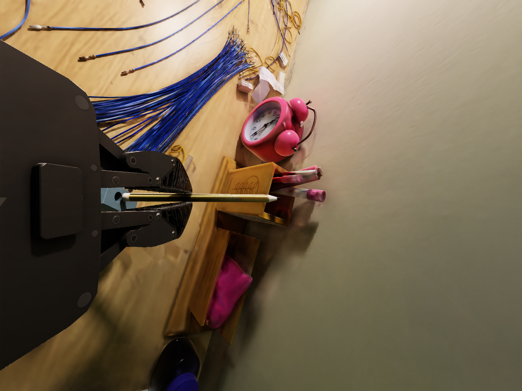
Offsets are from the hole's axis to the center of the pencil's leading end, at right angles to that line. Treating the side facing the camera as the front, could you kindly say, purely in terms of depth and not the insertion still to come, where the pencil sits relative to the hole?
Behind it
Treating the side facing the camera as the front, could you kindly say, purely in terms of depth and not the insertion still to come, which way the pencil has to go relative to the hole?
Toward the front
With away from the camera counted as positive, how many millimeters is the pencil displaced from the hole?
5.2 mm
